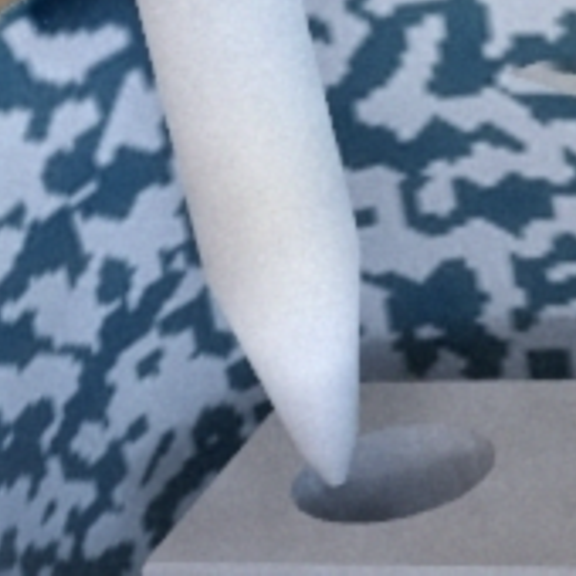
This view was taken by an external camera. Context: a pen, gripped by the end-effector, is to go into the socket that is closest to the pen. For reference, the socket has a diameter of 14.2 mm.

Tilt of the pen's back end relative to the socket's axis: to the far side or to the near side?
Far side

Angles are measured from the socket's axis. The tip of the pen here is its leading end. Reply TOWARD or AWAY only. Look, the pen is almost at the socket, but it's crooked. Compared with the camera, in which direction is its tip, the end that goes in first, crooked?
TOWARD

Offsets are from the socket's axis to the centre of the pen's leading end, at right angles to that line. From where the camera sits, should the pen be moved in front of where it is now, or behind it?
behind

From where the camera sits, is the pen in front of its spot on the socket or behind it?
in front

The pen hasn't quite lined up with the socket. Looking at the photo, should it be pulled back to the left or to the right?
It should be pulled back to the right.

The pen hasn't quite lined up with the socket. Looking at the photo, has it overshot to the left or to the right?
It has overshot to the left.

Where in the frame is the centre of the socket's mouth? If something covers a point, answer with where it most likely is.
[393, 472]

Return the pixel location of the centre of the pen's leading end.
[336, 481]

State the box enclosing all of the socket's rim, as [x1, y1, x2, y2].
[290, 424, 495, 523]

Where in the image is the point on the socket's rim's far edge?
[382, 429]

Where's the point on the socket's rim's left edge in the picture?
[289, 496]

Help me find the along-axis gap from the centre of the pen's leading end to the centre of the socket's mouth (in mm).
1.1 mm

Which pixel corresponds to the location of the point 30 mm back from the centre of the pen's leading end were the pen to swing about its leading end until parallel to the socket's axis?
[244, 74]
